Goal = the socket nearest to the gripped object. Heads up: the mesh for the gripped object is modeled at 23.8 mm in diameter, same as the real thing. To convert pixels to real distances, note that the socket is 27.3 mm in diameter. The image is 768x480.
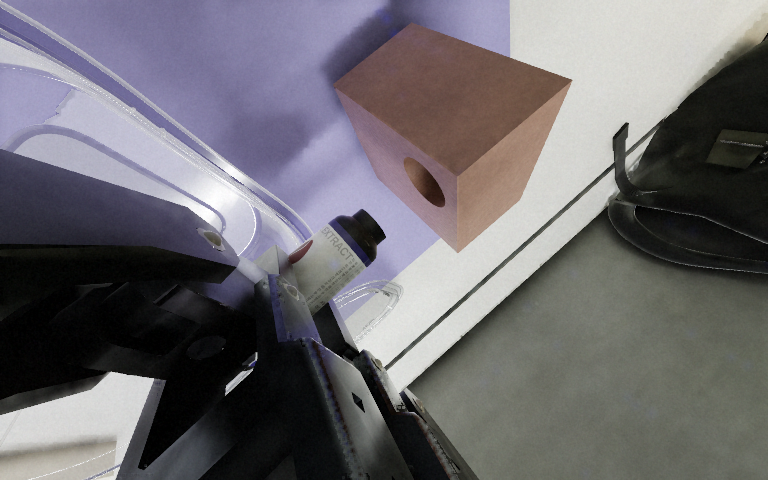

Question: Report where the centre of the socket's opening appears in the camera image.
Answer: (423, 183)
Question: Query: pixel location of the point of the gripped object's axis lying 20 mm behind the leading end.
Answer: (335, 255)
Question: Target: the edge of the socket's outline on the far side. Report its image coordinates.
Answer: (416, 189)
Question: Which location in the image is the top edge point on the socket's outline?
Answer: (404, 159)
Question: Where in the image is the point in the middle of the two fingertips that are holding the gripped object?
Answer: (286, 289)
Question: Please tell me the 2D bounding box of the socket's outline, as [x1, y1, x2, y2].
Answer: [403, 157, 445, 207]
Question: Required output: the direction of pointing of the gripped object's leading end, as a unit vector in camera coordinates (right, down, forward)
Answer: [0.74, -0.65, 0.17]
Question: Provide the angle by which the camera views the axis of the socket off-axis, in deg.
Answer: 71.5°
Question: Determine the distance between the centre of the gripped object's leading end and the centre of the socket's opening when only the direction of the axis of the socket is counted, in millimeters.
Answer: 29.1 mm
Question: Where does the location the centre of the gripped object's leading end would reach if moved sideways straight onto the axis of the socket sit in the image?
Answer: (373, 225)
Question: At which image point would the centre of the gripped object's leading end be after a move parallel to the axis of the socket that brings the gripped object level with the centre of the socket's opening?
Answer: (425, 179)
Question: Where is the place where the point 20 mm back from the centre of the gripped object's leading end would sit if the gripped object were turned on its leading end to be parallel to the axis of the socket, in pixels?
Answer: (335, 254)
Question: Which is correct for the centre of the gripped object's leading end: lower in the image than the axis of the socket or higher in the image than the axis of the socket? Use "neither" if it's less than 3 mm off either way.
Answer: neither
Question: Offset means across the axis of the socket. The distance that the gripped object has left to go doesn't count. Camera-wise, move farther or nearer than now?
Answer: Farther
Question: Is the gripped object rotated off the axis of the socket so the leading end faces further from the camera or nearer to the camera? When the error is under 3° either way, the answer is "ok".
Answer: Further
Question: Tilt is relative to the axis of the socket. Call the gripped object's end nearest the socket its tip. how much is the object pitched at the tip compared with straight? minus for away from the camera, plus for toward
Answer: -7.2°
